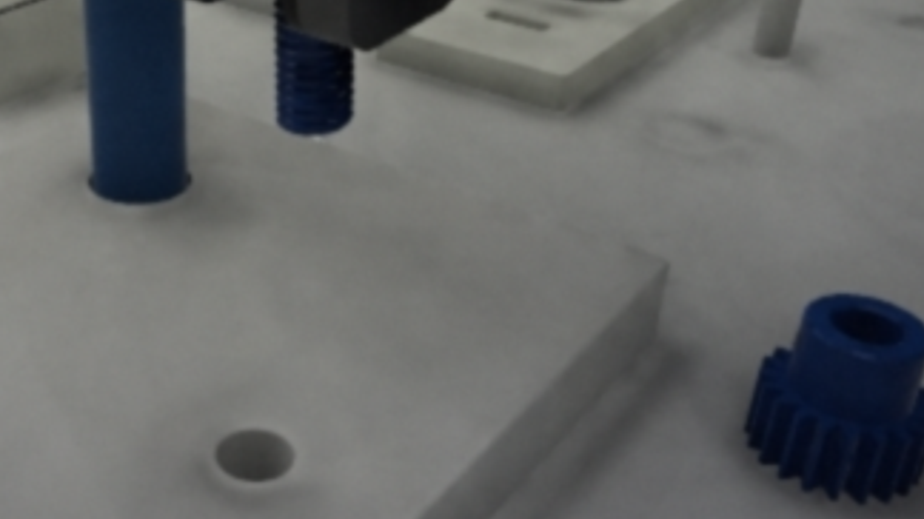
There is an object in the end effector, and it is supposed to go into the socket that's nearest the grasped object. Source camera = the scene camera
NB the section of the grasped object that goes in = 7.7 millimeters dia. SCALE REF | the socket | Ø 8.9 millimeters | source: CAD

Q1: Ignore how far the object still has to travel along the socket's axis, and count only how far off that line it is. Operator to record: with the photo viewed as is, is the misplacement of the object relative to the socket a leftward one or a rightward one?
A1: Rightward
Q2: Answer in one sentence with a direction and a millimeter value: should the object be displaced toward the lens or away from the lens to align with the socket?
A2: It should be displaced 2 mm toward the lens.
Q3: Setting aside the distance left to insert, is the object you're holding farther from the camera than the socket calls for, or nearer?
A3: Farther
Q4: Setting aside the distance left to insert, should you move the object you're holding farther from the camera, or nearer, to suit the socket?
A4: Nearer
